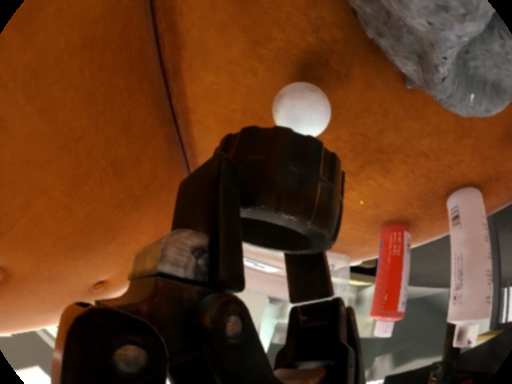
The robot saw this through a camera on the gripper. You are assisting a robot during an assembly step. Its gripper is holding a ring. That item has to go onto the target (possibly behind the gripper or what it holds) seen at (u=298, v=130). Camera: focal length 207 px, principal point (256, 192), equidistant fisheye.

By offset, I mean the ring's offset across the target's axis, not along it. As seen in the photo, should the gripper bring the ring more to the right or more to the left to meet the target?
It should bring it more to the right.

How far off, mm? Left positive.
5.9 mm

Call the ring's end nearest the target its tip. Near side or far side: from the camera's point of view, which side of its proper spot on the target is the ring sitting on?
Near side

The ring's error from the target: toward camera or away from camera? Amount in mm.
Toward camera, 4.6 mm.

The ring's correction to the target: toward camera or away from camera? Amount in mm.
Away from camera, 4.6 mm.
